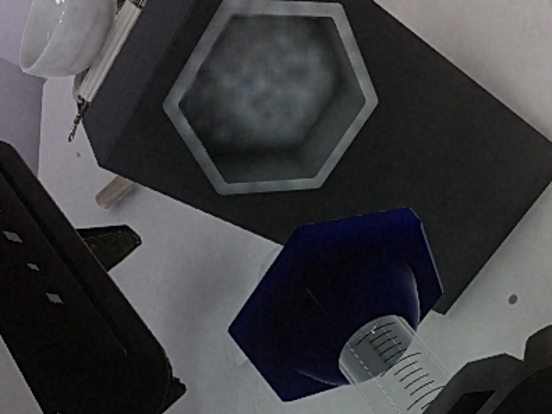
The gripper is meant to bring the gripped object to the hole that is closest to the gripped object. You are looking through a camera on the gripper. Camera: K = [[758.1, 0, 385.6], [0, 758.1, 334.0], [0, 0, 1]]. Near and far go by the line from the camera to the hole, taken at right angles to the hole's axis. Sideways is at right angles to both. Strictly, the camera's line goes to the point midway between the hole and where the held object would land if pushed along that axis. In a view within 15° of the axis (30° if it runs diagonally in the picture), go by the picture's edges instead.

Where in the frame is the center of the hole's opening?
(277, 103)
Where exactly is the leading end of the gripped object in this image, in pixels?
(338, 302)
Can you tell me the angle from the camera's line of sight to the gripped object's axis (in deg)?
51
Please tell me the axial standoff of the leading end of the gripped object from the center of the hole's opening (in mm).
89.2
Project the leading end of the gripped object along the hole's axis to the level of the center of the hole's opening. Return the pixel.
(232, 144)
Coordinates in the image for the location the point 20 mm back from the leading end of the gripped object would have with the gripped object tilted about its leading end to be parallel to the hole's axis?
(372, 353)
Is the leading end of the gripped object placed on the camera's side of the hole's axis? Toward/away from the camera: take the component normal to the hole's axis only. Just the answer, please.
No
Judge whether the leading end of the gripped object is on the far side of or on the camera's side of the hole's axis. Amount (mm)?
2.1 mm to the far side
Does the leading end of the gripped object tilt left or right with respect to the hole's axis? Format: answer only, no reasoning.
Left
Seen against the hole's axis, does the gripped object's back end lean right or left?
Right
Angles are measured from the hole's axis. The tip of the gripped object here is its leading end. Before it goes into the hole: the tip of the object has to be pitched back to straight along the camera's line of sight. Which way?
Away from the lens
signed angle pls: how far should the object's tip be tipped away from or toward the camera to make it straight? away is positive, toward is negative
+7°
